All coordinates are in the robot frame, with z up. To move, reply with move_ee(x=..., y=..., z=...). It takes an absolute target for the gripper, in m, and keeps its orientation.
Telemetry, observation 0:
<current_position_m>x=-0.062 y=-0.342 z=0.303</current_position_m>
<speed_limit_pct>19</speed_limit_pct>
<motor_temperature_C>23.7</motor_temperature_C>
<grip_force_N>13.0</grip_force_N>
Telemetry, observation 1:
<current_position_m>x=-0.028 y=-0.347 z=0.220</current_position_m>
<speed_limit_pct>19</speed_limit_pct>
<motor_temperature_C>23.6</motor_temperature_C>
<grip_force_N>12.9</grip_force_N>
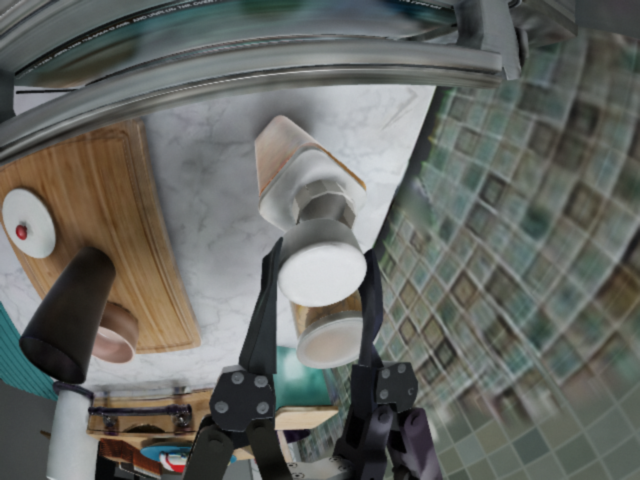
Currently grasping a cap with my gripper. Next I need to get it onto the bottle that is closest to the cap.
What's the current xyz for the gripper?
x=-0.028 y=-0.347 z=0.220
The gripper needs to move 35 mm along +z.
move_ee(x=-0.028, y=-0.347, z=0.255)
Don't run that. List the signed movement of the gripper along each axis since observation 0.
x=0.034 y=-0.005 z=-0.083
